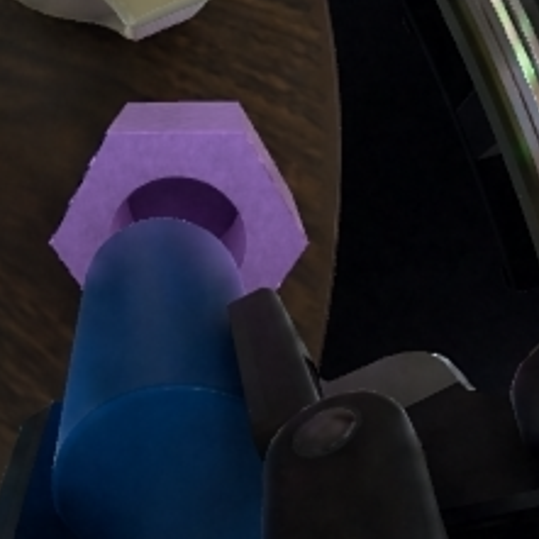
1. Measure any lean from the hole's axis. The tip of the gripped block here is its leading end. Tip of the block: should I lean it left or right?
Right.
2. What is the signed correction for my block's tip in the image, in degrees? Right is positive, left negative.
5.2°
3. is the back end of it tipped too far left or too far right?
right
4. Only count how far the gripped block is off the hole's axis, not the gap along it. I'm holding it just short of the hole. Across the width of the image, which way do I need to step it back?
To the right.
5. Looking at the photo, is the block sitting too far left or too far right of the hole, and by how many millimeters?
Too far left, 2 mm
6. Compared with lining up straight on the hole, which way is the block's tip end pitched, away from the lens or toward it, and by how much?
Away from the lens, 1.7°
